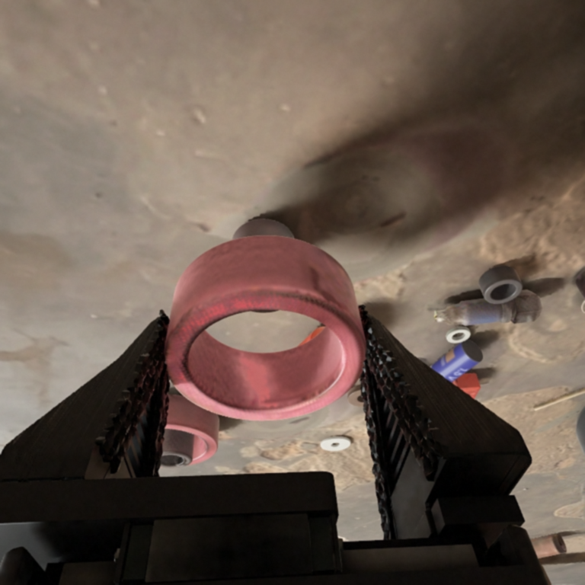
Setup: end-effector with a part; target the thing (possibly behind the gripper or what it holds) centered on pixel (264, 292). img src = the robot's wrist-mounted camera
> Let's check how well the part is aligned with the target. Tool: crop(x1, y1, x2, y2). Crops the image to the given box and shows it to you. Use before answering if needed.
crop(130, 190, 380, 440)
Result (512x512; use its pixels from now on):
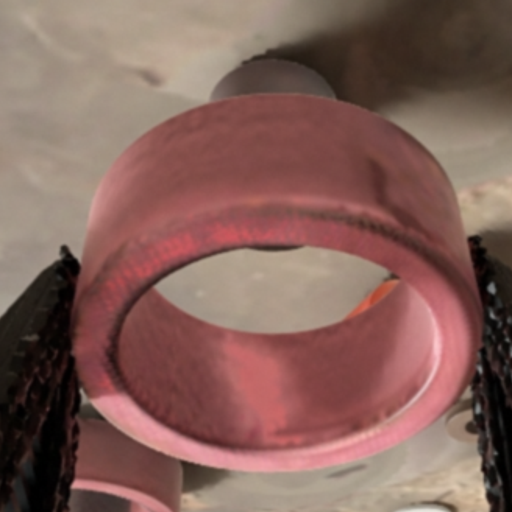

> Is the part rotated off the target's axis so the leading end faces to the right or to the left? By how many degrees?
0°

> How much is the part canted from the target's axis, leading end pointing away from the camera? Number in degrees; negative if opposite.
6

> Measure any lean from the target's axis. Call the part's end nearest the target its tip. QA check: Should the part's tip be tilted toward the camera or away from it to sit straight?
The tip should be tilted 6° toward the camera.
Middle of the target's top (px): [274, 209]
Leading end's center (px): [276, 240]
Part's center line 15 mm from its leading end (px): [278, 298]
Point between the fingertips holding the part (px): [277, 275]
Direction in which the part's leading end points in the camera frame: [-0.06, -0.68, 0.73]
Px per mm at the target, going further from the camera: 3.3
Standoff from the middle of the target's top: 8 mm
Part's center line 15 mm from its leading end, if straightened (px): [278, 304]
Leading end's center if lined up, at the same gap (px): [275, 240]
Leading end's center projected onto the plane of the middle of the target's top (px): [276, 209]
